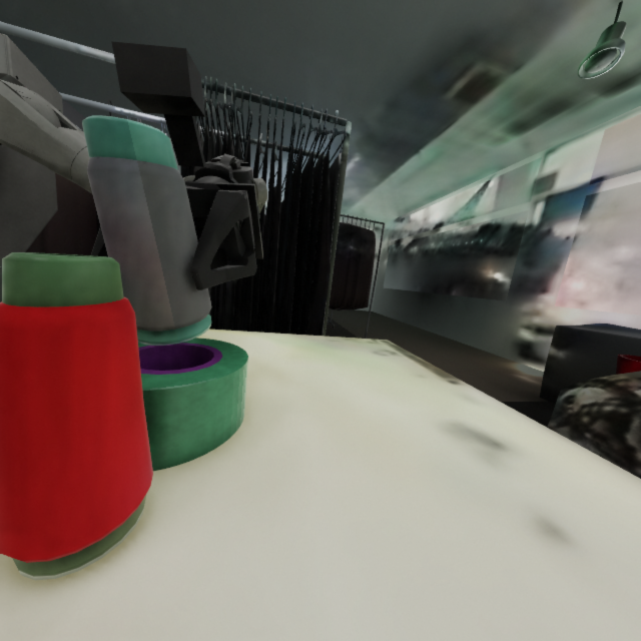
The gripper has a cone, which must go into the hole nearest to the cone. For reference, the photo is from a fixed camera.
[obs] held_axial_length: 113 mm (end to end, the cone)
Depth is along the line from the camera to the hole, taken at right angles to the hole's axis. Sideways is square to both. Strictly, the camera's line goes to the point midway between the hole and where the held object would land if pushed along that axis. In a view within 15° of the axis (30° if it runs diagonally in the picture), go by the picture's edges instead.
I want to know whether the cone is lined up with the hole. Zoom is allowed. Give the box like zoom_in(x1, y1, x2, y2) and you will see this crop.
zoom_in(20, 90, 390, 460)
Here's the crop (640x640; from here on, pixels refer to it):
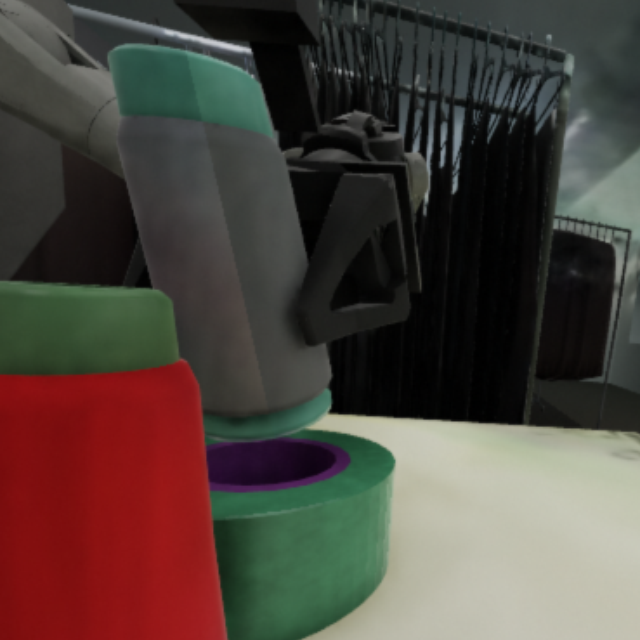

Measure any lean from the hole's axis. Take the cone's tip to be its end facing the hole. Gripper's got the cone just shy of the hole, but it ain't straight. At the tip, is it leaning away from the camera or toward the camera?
Away

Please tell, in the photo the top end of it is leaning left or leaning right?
left

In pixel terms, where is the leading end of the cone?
[267, 411]

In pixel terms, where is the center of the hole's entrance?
[266, 460]

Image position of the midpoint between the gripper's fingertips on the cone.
[221, 325]

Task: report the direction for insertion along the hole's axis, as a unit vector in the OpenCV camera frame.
[-0.11, 0.98, 0.17]

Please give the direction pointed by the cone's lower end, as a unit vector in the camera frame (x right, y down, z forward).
[-0.05, 0.90, 0.43]

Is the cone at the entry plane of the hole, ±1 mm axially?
no

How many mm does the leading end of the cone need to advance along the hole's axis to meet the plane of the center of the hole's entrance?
20.9 mm

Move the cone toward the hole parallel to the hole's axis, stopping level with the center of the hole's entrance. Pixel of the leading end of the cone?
[267, 459]

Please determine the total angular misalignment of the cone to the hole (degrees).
16
